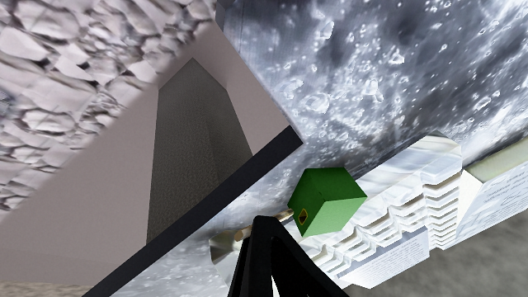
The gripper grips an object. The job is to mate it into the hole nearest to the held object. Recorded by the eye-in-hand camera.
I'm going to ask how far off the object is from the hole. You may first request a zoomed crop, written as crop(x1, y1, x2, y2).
crop(240, 160, 340, 260)
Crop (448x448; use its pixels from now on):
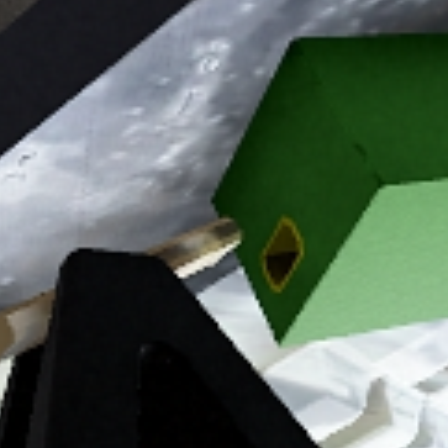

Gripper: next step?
Swing the object's tail end 11° up in the image and 20° farther from the camera, pivoting on its leading end. Roll it 10° counterclockwise, as seen from its tail end. Shift the object 0.34 cm down in the image and 0.57 cm farther from the camera. Then guide it straight in.

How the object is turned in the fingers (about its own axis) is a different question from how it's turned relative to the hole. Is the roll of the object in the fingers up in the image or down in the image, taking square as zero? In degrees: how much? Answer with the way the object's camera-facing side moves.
Can't tell exactly from this view: somewhere between 10° up and 17° down. A closer look or another angle would help.

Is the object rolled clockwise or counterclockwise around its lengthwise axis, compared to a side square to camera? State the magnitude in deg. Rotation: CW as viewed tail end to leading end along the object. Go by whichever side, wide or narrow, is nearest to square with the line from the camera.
Unclear from this view: somewhere between 0° and 28° counterclockwise. I'd look again from closer, or from another side.

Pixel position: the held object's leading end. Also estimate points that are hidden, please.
[220, 240]

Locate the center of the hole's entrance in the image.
[281, 255]

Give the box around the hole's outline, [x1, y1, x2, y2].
[265, 223, 298, 286]

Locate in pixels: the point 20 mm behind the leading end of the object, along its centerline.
[129, 280]

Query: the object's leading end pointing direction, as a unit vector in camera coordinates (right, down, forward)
[0.70, -0.07, 0.71]

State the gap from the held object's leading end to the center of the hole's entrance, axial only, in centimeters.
1.36

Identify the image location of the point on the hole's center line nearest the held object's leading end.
[206, 265]

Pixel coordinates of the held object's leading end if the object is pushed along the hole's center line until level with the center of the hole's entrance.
[296, 230]

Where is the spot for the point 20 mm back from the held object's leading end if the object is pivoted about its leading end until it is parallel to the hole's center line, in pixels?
[98, 255]
